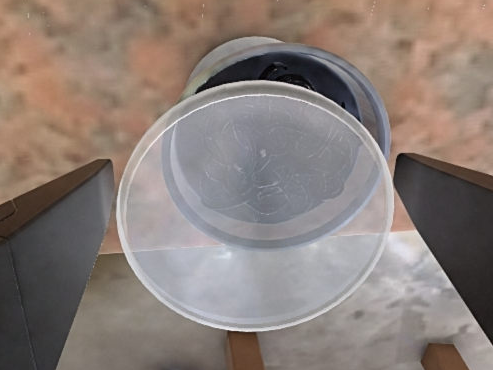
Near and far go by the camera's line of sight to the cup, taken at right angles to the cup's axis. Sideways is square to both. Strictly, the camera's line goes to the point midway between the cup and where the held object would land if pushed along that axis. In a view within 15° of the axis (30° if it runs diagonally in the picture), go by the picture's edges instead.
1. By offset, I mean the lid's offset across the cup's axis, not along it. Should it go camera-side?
Yes.
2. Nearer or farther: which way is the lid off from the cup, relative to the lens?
Farther
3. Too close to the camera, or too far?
Too far.
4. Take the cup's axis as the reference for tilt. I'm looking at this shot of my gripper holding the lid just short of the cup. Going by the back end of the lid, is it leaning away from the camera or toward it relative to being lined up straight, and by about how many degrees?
Toward the camera, 4°
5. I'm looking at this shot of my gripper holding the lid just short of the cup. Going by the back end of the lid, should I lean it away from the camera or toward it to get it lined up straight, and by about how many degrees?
Away from the camera, 4°
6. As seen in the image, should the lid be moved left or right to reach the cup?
Right
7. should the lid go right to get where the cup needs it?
yes
